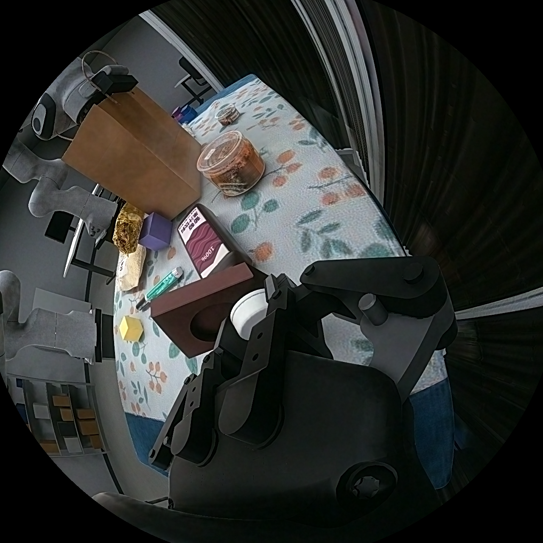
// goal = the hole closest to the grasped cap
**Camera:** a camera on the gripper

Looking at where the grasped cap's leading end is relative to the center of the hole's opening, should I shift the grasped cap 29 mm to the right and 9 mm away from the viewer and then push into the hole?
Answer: No. That move goes the wrong way. Swing the grasped cap's tail end 3.6° toward the viewer, pivoting on its leading end. Shift the grasped cap 29 mm to the left and 9 mm away from the viewer. Then guide it straight in.

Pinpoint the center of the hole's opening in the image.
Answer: (218,323)

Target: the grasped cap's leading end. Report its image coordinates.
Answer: (255,308)

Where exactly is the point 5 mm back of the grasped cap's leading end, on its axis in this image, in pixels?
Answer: (259,314)

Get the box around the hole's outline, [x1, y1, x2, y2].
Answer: [190, 302, 245, 341]

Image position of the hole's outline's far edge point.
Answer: (227,338)

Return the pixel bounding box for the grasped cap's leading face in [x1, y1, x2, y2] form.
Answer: [229, 288, 279, 326]

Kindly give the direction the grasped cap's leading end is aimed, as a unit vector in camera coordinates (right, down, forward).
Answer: [-0.47, -0.60, 0.65]

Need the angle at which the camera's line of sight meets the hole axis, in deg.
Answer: 51.4

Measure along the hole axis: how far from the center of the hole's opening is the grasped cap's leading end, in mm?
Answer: 9 mm

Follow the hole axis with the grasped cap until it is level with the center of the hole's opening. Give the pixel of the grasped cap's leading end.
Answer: (251,300)

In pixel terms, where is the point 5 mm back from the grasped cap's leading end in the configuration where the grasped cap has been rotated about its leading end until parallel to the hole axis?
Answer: (258,313)
